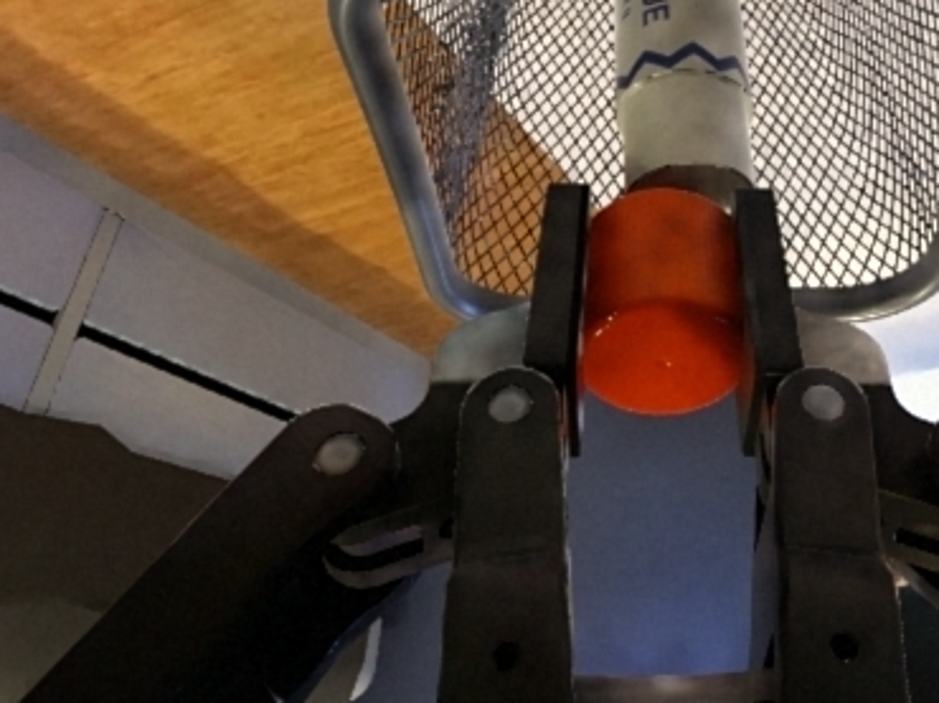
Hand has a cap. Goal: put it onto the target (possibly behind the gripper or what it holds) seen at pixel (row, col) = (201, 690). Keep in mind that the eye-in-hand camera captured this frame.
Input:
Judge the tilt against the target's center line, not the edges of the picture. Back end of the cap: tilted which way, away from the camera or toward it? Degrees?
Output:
Toward the camera, 15°

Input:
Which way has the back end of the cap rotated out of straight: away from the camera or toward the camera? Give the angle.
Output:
Toward the camera, 15°

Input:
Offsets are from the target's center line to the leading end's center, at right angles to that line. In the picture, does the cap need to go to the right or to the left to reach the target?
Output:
It needs to go to the right.

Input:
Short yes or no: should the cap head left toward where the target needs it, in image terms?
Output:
No
